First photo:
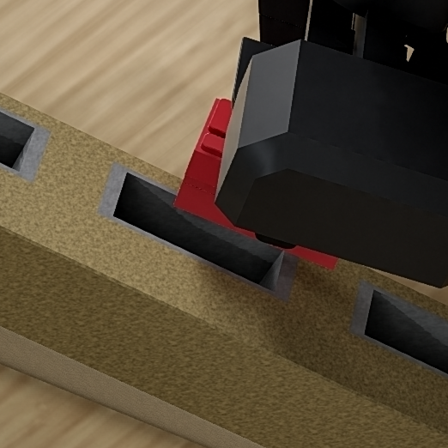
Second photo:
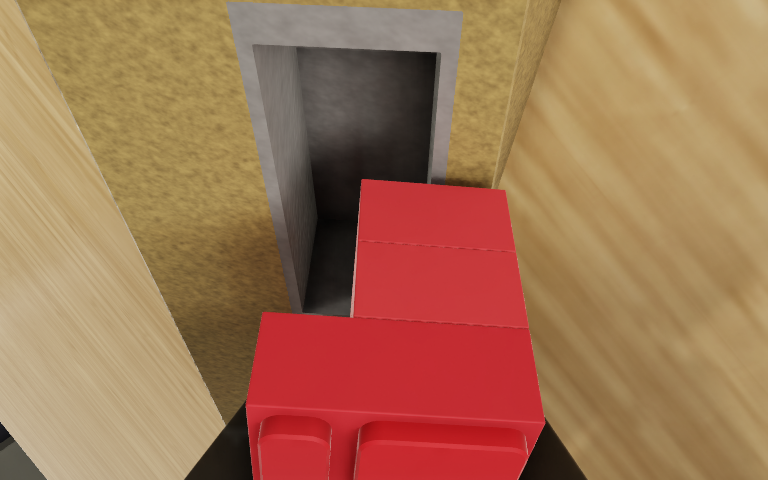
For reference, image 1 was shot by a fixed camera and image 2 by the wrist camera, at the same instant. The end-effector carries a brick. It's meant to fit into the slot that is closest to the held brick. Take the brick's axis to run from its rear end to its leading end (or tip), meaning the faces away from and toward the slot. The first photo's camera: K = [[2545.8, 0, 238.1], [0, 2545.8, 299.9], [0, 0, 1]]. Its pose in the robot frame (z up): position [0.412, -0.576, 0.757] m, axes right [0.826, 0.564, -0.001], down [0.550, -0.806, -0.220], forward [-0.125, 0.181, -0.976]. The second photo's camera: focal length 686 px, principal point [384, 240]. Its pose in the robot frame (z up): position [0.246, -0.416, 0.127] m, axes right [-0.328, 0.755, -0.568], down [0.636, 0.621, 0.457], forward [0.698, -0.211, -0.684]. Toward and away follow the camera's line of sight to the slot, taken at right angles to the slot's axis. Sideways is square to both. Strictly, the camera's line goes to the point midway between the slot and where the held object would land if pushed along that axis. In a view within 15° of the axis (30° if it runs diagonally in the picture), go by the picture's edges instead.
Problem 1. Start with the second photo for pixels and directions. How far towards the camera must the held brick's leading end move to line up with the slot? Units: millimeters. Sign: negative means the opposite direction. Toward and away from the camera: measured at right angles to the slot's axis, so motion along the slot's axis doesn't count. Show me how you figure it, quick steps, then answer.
The second photo: leading end at [409, 321], slot at [355, 214]
The first photo: leading end at [259, 220], slot at [200, 231]
Let g be the gap along the axis, d the offset away from the second photo's camera, and s the offset to the right in the second photo
s ≈ 8.1 mm
In the second photo it looks 13.3 mm out along the axis: 0.79 g + 0.62 d - 0.04 s = 13.3
In the first photo it looks 11.8 mm across the axis (right is positive): 0.98 d - 0.18 s = 11.8
Solving: g = 6.6 mm, d = 13.5 mm
So: 13.5
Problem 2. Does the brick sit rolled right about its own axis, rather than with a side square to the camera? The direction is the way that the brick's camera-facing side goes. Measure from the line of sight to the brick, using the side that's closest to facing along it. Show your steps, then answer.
Across its leading end, its midline runs from [350, 317] to [468, 324]
Square to the camera, that would run from [350, 321] to [469, 320]
So it's rolled about 7° right
So: Yes
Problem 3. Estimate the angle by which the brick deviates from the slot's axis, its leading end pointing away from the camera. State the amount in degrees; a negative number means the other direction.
9
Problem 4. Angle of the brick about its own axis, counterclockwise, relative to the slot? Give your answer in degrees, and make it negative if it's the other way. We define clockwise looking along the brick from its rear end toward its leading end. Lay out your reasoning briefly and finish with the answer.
Across its leading end, its midline runs from [350, 317] to [468, 324]
Matched to the slot, that would run from [350, 320] to [468, 321]
So it's rolled about 5° clockwise
So: -5
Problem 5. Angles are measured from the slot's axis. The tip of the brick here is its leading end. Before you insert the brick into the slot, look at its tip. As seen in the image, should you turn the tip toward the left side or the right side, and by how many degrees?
The right side, 3 degrees
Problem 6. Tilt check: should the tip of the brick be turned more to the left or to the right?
right
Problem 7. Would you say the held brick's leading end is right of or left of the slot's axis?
Right
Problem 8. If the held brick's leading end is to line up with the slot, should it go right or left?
Left
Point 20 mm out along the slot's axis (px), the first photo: [230, 188]
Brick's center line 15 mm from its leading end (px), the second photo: [410, 421]
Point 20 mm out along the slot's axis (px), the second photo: [337, 361]
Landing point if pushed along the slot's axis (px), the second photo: [411, 279]
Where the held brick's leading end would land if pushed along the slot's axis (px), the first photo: [249, 234]
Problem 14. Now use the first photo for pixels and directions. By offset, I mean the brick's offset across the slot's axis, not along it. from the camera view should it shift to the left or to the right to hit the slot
to the left
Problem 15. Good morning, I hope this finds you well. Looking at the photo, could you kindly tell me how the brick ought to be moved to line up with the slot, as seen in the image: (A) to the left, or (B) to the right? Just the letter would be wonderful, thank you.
A
